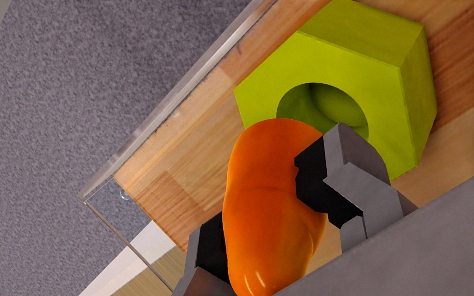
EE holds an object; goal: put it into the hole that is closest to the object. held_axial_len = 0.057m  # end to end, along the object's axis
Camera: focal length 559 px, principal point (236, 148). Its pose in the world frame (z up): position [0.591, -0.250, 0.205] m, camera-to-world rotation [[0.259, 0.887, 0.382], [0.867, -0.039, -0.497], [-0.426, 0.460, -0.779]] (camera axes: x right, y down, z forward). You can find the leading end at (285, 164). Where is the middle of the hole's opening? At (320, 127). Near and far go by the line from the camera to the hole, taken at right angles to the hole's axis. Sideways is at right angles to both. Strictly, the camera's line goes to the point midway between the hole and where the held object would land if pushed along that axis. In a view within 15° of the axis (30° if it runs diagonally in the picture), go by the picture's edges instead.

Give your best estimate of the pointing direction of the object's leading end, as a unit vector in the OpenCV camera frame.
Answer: [0.21, -0.48, 0.85]

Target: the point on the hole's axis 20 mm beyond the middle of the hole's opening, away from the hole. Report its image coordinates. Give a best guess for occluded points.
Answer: (300, 155)

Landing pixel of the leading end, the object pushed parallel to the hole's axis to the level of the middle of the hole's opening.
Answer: (317, 121)

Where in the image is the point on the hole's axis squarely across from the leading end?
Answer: (289, 171)

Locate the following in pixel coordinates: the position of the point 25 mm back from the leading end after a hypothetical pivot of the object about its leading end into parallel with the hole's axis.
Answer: (250, 212)

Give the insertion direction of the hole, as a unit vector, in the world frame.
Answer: [0.00, 0.00, -1.00]

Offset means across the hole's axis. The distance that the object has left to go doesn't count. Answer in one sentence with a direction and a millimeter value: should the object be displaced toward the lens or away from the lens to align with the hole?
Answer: It should be displaced 1 mm away from the lens.

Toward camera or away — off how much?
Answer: 1 mm toward the camera.

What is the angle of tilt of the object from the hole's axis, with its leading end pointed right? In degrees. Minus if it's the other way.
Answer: -11

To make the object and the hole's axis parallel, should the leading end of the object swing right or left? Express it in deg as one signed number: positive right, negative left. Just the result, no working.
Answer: 11

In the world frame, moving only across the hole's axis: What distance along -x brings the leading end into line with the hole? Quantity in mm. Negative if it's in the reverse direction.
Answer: -2

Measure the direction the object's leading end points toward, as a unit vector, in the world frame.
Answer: [-0.05, -0.22, -0.97]

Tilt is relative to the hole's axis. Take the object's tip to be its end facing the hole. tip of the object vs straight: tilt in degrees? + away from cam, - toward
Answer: +7°

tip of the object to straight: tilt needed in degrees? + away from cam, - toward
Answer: -7°

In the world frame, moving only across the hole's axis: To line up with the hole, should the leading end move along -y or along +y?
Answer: +y

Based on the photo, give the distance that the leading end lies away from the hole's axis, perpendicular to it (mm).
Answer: 2
